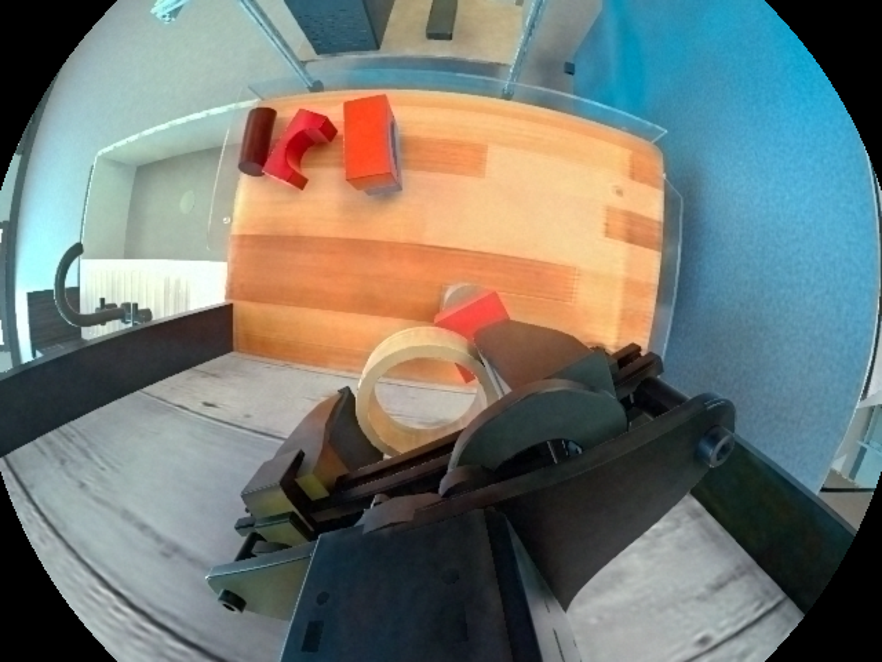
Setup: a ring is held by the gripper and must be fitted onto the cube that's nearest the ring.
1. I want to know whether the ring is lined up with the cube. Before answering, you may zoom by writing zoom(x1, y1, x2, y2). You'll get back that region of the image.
zoom(230, 270, 550, 590)
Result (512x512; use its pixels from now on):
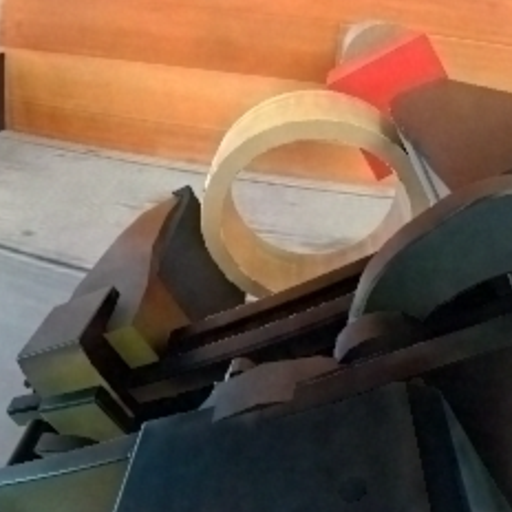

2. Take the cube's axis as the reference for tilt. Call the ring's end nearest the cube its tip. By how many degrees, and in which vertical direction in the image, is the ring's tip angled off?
9° up

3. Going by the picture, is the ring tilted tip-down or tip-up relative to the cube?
tip-up

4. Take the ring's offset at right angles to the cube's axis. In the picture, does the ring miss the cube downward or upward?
It misses downward in the picture.

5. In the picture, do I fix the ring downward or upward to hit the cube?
Fix it upward in the picture.

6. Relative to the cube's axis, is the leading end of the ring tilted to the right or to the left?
Left

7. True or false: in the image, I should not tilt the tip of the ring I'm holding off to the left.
True
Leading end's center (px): (313, 186)
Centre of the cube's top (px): (401, 109)
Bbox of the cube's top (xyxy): [324, 32, 475, 183]
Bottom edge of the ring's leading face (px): (314, 267)
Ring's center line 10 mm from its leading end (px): (315, 212)
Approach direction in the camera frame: [0.01, -0.16, 0.99]

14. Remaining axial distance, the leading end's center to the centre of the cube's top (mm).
Hard to tell from nearly end-on: about 22 to 36 mm. A look from the side would help.
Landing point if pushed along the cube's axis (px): (320, 146)
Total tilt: 11 degrees
